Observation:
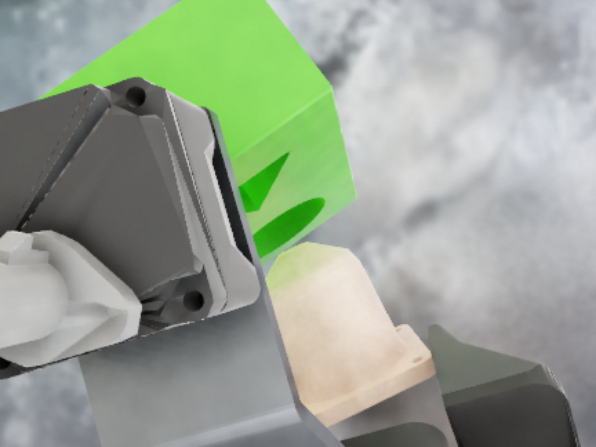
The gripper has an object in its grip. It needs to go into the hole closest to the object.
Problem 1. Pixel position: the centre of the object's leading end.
(293, 249)
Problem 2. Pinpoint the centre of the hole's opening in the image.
(279, 232)
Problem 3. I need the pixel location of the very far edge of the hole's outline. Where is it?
(286, 242)
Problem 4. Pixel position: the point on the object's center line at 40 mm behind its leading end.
(354, 378)
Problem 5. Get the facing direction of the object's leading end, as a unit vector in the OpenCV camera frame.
[-0.42, -0.90, -0.08]
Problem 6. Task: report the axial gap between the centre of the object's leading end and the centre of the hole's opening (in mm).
8 mm
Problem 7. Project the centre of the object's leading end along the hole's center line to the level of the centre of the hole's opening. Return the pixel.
(276, 225)
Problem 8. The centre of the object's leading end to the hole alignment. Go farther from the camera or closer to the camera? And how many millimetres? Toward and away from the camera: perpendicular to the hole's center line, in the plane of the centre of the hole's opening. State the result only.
Farther, 9 mm
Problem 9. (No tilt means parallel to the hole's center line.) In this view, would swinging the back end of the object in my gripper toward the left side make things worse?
Yes
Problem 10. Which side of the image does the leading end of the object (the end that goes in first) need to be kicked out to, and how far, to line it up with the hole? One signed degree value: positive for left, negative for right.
9.9°
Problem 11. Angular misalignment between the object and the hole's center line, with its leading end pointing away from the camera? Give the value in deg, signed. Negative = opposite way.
-17.8
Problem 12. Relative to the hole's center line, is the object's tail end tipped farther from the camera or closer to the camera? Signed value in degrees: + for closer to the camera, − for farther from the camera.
-17.8
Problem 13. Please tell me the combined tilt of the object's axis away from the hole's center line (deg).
20.3 degrees
